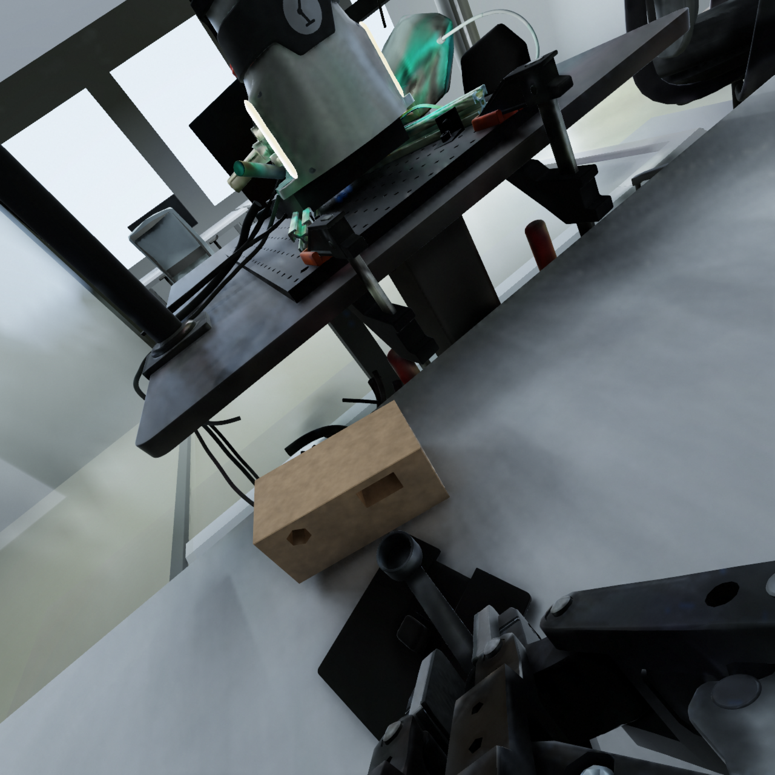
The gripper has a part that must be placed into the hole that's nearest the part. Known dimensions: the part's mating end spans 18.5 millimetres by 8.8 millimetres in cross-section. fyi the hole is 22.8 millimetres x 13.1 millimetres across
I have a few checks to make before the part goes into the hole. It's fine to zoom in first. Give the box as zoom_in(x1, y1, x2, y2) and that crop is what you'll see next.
zoom_in(190, 420, 540, 770)
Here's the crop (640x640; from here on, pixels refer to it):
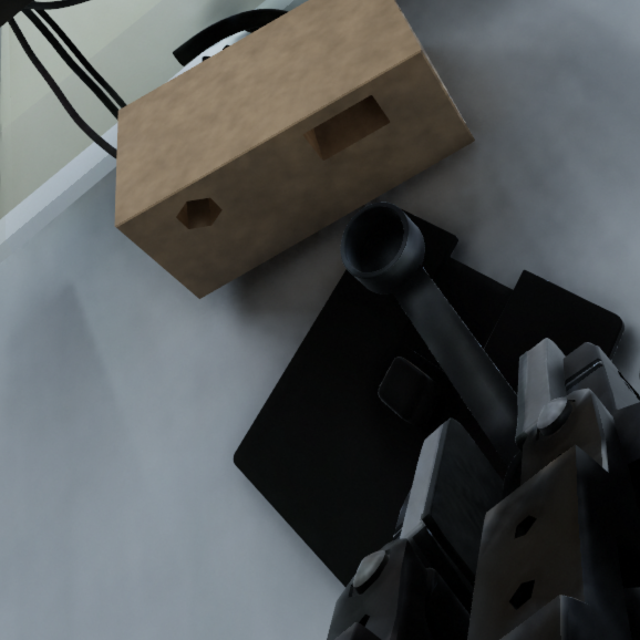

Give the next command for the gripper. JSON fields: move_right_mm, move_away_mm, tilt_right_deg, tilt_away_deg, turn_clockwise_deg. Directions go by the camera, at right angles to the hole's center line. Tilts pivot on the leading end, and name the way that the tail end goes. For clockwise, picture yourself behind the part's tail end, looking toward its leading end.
{"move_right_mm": 3.7, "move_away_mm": -0.6, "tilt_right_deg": -13, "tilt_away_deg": 4, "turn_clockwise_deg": 4}

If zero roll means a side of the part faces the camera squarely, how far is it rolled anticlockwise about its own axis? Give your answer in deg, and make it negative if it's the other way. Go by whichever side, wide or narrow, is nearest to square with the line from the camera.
6

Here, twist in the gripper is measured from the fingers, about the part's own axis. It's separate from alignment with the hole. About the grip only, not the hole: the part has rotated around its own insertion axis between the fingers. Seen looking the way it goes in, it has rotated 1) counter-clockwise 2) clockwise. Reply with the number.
2

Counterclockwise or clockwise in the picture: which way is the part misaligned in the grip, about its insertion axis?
clockwise

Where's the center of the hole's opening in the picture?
(347, 128)

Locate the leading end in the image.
(364, 221)

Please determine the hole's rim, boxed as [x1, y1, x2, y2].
[302, 94, 390, 161]

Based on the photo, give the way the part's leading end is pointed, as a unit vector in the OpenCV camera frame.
[-0.45, -0.32, 0.83]

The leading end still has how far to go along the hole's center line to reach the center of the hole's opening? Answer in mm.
31.6 mm

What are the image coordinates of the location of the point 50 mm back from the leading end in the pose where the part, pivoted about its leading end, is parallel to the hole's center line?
(432, 426)

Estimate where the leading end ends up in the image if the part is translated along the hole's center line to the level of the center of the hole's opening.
(335, 134)

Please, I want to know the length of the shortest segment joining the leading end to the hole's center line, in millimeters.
3.8 mm
